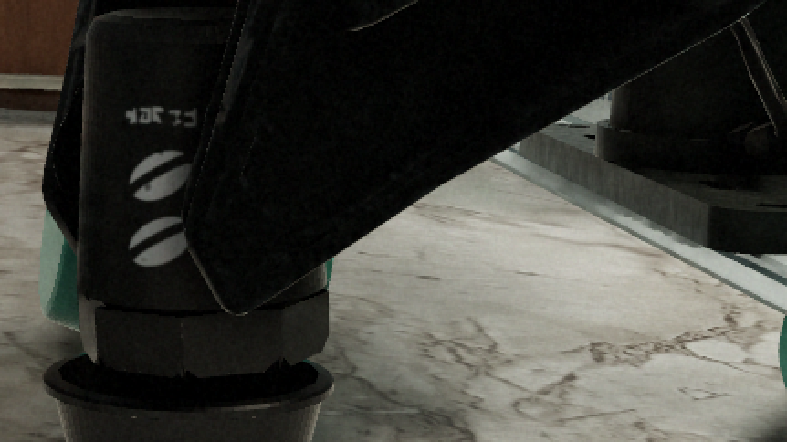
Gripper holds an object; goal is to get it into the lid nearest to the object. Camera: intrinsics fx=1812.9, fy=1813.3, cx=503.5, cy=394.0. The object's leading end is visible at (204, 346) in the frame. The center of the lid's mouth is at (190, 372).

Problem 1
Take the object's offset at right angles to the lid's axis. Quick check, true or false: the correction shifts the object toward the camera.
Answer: False
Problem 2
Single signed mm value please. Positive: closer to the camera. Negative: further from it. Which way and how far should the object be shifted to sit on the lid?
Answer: -2.3
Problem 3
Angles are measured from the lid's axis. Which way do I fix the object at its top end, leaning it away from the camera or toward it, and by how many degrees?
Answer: Away from the camera, 2°
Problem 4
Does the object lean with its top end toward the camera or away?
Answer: toward
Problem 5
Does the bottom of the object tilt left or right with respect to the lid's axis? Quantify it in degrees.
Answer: 3° right
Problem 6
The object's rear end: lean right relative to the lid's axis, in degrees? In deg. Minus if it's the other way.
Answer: -3
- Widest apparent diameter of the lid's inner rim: 259 px
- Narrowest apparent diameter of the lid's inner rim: 58 px
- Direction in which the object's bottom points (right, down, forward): [-0.01, 0.96, 0.27]
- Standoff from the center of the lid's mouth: 3.9 mm
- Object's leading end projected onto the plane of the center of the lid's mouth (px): (203, 376)
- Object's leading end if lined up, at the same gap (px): (190, 342)
